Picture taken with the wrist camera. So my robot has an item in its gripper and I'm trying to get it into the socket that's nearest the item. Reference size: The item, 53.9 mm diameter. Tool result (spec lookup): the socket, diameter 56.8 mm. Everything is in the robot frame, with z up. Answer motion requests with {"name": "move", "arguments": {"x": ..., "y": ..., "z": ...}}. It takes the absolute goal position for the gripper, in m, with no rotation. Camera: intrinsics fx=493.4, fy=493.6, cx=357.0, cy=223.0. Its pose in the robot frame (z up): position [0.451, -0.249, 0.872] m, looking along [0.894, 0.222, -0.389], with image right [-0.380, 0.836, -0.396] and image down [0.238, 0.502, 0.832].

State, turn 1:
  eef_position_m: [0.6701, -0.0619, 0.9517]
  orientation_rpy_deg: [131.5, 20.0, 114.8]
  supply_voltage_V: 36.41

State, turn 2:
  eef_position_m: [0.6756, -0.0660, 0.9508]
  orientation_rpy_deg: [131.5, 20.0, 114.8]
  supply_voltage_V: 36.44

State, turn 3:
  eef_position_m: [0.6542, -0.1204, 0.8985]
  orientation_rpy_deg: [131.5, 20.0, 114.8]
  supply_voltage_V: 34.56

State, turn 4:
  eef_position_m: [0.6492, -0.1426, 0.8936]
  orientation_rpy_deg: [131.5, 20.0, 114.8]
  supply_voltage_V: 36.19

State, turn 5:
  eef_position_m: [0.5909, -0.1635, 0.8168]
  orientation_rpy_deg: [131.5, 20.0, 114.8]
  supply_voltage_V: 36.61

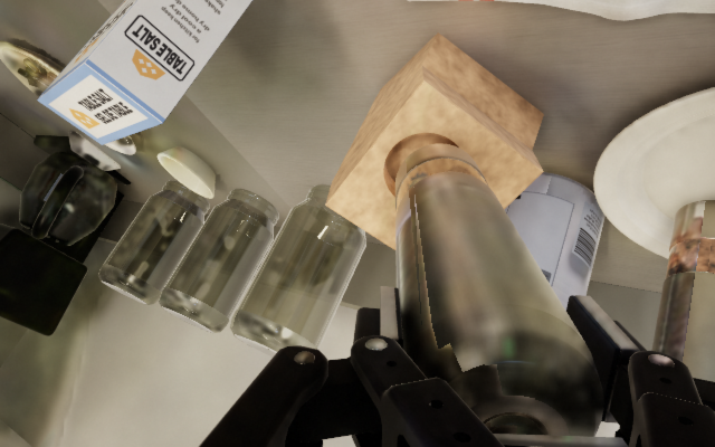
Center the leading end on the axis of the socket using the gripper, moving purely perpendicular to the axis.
{"name": "move", "arguments": {"x": 0.5969, "y": -0.1670, "z": 0.8213}}
